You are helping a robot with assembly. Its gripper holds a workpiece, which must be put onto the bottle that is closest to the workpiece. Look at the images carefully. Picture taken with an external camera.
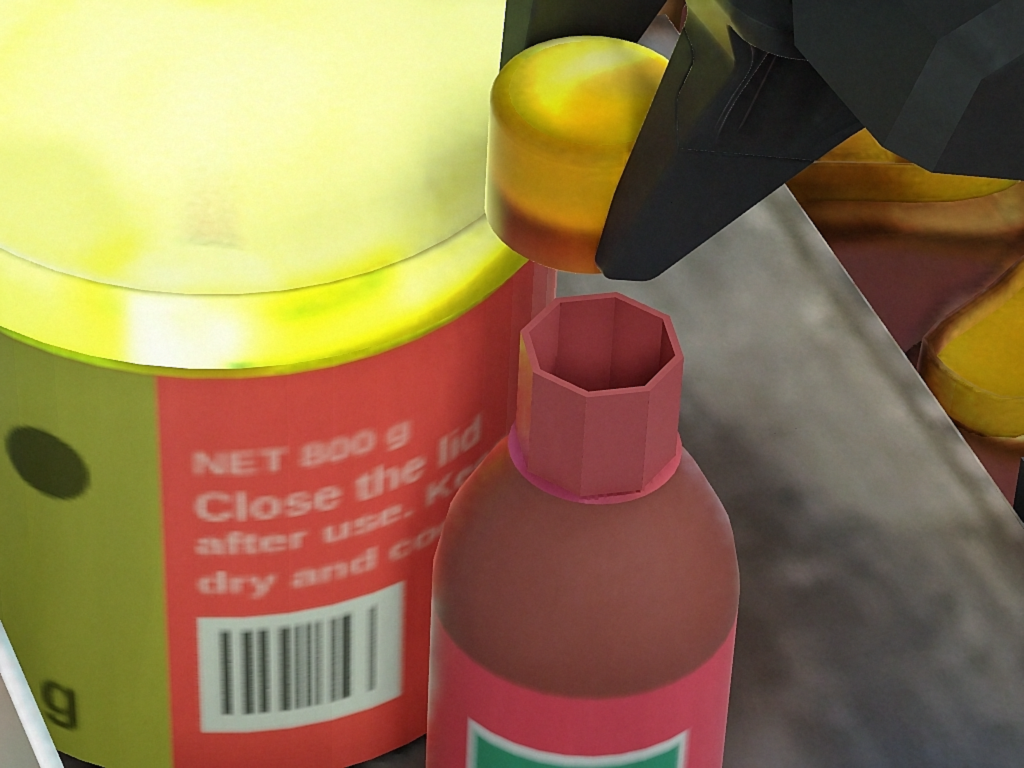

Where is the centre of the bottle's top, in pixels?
[601, 343]
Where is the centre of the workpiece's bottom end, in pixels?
[585, 216]
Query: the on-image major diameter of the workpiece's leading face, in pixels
195 px
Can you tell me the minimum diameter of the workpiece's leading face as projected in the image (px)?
124 px
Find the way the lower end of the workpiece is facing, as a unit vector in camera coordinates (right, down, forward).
[-0.04, 0.75, 0.67]
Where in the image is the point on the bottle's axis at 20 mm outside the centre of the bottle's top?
[608, 255]
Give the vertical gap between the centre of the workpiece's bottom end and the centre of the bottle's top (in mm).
30.1 mm
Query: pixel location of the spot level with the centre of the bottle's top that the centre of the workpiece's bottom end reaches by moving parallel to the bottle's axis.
[576, 351]
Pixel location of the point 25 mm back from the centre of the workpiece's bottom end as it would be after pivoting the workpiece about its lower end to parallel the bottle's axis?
[592, 98]
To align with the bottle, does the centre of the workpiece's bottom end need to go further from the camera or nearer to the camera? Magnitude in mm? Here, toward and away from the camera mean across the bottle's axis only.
further, 2.5 mm
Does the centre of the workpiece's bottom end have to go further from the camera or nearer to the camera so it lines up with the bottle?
further
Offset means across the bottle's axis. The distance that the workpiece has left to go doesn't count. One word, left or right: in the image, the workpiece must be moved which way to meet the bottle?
right
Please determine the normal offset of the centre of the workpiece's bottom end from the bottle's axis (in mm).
5.0 mm
